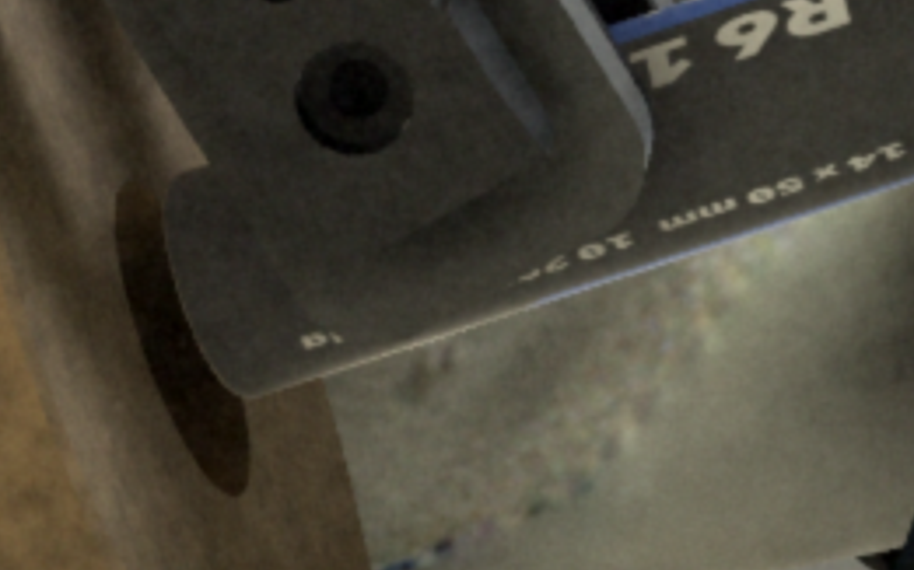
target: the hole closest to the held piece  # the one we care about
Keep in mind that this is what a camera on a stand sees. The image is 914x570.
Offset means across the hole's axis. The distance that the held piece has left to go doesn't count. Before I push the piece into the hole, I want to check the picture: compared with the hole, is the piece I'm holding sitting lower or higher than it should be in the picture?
higher
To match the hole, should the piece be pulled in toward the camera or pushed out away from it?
Pushed out
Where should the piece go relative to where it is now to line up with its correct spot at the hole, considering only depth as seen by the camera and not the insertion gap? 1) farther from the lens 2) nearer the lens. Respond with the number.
1
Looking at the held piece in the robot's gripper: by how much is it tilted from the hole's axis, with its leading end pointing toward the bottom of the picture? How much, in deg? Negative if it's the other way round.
-1
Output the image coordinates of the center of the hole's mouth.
[183, 337]
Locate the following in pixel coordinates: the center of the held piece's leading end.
[191, 294]
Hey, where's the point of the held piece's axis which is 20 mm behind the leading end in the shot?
[507, 188]
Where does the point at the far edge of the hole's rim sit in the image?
[221, 323]
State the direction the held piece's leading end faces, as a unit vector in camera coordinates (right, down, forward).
[-0.92, 0.32, 0.23]
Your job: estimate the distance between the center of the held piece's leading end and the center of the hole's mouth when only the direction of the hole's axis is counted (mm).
2.1
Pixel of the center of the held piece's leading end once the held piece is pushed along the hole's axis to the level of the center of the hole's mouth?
[159, 305]
